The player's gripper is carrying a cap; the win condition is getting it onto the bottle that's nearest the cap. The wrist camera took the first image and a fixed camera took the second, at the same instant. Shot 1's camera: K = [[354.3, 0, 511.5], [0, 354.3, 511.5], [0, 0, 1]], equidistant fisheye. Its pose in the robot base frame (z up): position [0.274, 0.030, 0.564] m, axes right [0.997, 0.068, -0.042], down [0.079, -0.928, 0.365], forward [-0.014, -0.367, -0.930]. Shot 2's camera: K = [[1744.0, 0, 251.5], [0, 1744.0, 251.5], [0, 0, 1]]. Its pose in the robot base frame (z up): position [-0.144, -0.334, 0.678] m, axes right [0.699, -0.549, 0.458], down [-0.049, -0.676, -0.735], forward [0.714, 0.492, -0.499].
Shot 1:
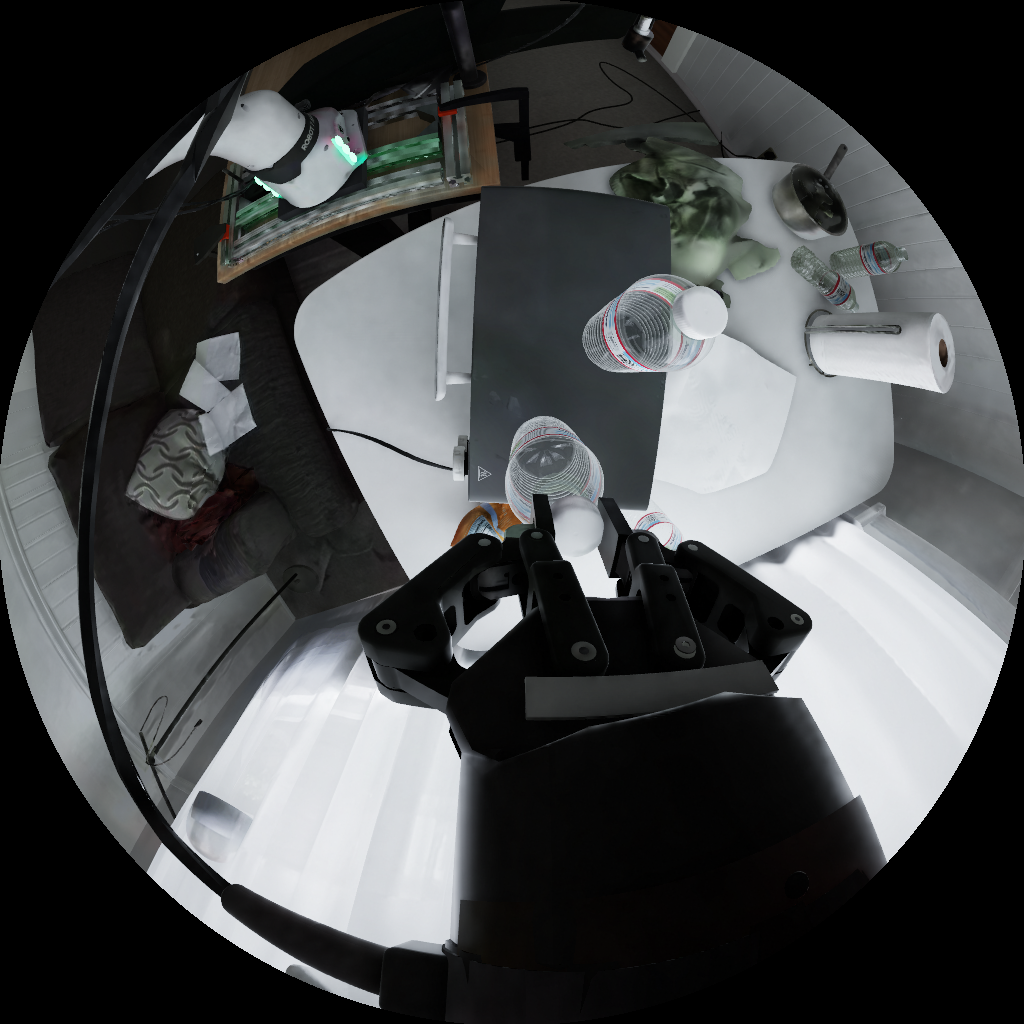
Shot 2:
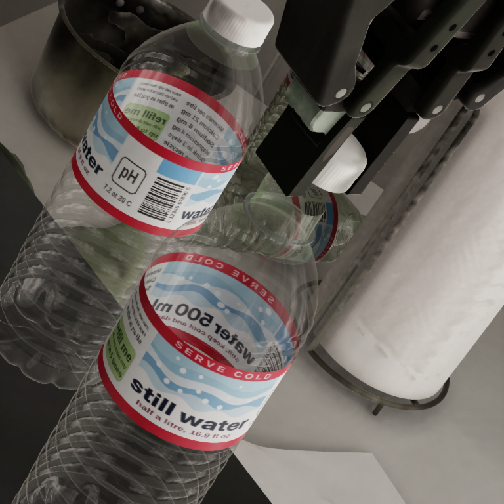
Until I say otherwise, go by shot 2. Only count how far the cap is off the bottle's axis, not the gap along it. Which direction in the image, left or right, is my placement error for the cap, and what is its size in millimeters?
Right, 1 mm
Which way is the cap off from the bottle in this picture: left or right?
right
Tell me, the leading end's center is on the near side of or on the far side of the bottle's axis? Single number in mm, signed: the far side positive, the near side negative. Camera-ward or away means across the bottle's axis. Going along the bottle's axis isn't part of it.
4
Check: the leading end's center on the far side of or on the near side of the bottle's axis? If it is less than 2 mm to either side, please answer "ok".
Far side
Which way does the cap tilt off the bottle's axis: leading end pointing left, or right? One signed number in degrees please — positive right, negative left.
-7
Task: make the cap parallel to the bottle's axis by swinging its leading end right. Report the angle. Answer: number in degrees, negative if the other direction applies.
7
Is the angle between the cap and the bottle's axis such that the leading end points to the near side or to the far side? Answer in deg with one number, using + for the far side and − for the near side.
2
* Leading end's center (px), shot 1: (572, 521)
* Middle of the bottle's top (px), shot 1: (560, 505)
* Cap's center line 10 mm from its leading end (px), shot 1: (575, 532)
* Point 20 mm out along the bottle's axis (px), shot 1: (563, 520)
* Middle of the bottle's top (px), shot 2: (280, 216)
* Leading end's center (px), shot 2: (317, 163)
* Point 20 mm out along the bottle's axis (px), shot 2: (308, 173)
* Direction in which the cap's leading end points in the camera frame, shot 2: [-0.55, 0.66, 0.52]
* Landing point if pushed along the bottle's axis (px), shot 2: (286, 214)
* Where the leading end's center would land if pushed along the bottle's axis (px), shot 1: (567, 504)
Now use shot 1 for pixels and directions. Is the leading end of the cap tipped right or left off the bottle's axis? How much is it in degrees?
0 degrees
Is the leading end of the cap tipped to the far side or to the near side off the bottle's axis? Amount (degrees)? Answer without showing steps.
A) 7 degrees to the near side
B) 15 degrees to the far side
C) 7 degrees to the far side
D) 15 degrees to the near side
A
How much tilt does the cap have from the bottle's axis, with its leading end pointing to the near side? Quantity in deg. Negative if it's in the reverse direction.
7
